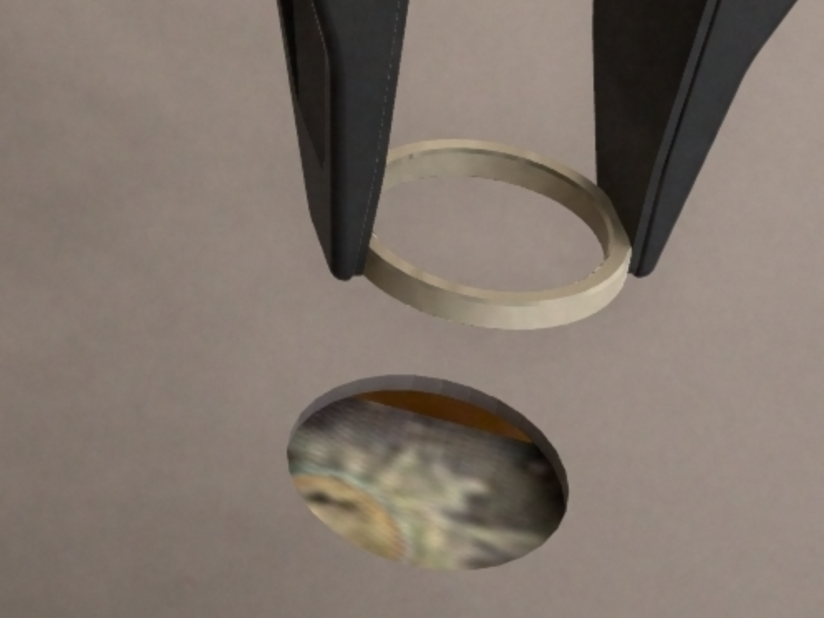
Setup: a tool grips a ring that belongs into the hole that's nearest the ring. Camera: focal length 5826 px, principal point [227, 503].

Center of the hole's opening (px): [428, 471]
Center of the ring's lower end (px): [482, 245]
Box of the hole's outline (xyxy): [287, 375, 567, 570]
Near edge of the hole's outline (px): [404, 565]
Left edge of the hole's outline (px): [288, 435]
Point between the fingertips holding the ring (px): [473, 244]
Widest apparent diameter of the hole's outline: 287 px
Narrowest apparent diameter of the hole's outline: 185 px
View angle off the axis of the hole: 49 deg
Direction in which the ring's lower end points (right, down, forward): [-0.14, 0.80, 0.59]
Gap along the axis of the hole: 29.4 mm
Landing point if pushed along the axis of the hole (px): [429, 453]
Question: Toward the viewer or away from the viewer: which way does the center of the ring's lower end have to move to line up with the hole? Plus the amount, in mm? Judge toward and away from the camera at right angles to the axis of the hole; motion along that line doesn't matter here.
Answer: Toward, 2.8 mm
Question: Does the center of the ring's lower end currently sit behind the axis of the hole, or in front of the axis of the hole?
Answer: Behind
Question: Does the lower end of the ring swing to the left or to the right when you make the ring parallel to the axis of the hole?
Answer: Left
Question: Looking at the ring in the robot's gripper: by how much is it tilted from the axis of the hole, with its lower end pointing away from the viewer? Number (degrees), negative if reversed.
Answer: -6
